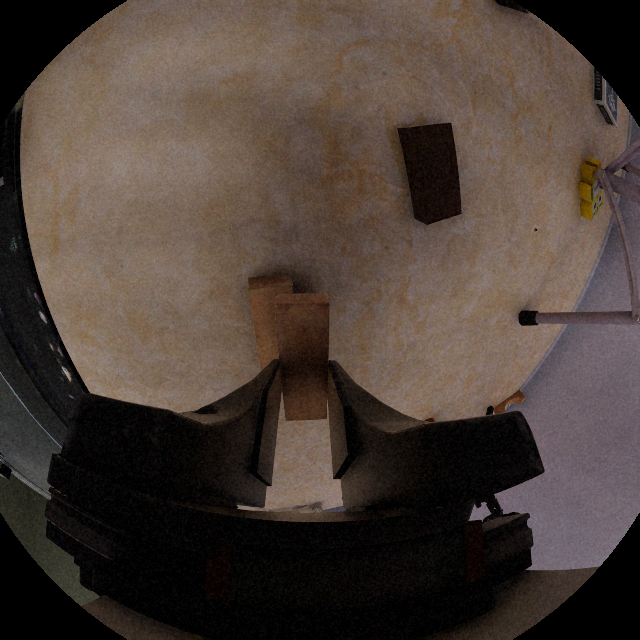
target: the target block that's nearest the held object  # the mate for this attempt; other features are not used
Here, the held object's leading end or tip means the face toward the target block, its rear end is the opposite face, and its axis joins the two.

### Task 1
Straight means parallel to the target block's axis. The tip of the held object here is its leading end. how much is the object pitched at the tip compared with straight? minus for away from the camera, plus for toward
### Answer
-13°

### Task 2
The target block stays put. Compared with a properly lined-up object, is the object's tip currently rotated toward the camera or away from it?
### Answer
The tip is rotated 13° away from the camera.

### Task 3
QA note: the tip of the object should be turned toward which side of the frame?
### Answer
Left

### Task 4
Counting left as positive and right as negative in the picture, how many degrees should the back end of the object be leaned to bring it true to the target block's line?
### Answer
-8°

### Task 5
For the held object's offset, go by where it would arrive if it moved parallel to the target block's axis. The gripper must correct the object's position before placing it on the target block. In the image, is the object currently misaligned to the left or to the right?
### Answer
To the right

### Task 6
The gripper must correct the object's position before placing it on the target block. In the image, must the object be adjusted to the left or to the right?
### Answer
To the left

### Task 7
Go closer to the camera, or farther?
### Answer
Farther.

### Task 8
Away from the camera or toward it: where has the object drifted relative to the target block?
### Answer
Toward it

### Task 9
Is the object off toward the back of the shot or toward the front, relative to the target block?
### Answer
Toward the front
